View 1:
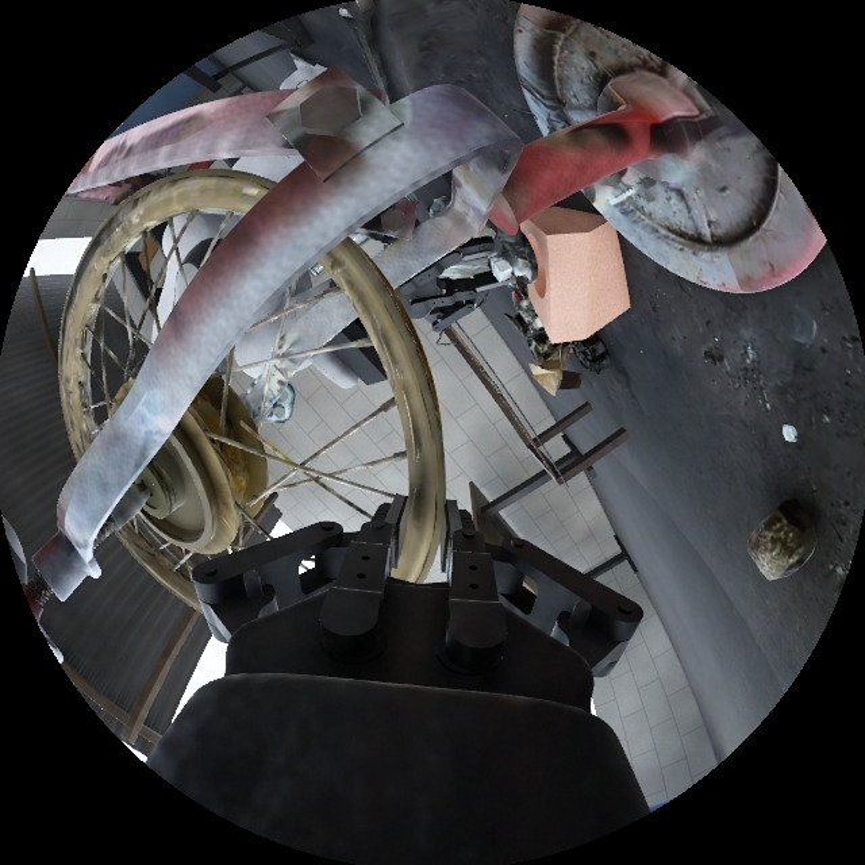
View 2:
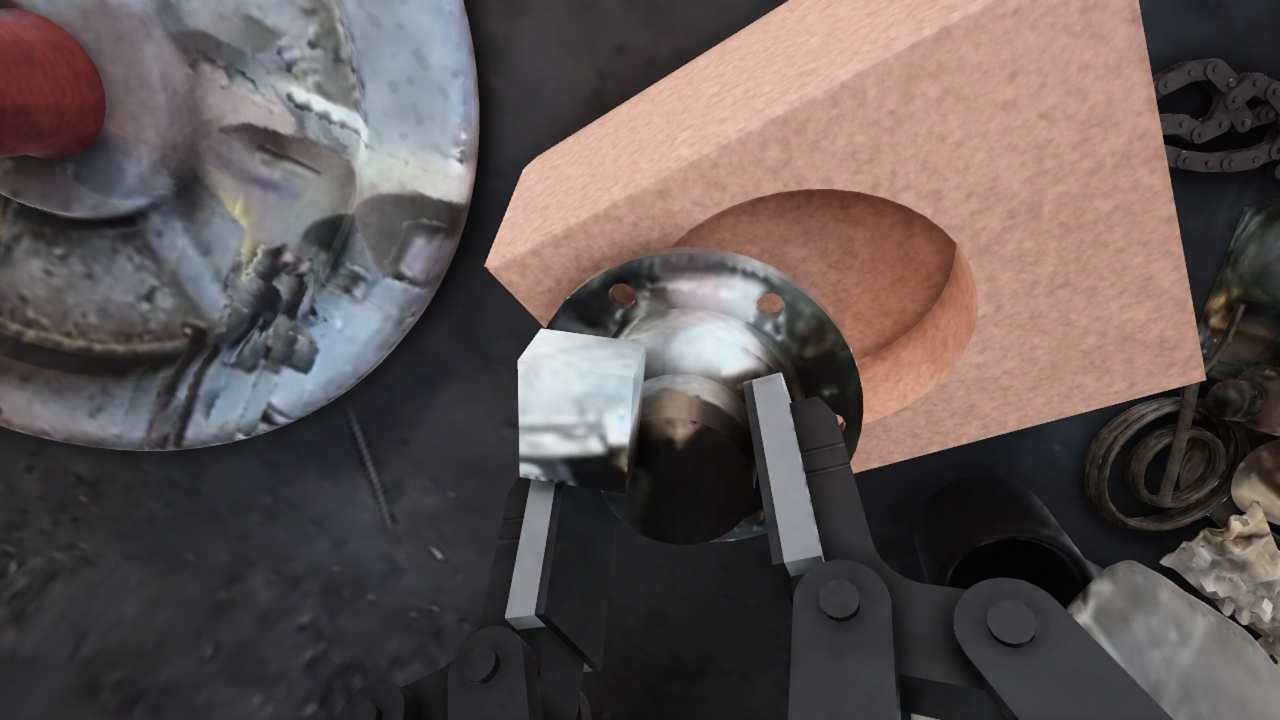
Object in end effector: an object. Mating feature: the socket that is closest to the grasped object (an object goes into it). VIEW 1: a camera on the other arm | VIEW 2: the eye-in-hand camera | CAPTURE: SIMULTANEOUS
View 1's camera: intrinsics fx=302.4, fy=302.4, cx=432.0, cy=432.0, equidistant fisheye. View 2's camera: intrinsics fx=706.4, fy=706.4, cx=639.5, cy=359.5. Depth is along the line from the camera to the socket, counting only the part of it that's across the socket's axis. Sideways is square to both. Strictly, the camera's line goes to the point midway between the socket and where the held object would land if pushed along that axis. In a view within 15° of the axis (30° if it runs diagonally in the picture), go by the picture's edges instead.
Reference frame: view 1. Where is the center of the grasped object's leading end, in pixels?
x=518, y=252

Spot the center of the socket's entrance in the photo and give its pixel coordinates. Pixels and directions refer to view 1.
x=535, y=266

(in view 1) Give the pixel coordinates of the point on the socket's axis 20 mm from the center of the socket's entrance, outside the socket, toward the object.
x=518, y=268

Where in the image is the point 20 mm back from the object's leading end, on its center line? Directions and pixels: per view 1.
x=502, y=258

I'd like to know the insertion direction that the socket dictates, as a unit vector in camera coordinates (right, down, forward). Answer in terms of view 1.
[0.97, -0.16, -0.21]

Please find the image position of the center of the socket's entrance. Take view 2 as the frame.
x=801, y=331

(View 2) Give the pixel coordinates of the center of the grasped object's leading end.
x=692, y=402

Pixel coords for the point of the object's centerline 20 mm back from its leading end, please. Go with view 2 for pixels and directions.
x=681, y=454

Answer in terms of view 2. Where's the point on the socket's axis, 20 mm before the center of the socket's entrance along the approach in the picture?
x=806, y=397

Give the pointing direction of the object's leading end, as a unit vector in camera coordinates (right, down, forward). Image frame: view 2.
[0.17, -0.45, 0.88]

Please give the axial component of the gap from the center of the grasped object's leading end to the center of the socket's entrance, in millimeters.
18.7

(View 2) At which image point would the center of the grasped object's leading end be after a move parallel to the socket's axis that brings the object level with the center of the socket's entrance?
x=696, y=341

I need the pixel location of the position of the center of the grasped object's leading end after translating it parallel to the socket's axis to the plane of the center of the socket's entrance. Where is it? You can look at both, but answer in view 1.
x=536, y=250

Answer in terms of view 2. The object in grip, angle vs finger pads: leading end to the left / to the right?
right

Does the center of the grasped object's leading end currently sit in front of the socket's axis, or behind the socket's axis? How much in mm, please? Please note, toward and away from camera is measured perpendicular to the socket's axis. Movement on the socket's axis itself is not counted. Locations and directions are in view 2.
2.8 mm behind

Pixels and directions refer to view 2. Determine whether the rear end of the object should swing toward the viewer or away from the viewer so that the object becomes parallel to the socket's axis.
away

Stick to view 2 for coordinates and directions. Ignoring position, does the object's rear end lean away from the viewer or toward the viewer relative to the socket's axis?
toward

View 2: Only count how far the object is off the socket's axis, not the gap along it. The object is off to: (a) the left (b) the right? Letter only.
a

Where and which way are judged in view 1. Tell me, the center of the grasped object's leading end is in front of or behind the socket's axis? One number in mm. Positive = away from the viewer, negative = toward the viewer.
-16.6

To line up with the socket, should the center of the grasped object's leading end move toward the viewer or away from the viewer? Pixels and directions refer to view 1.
away
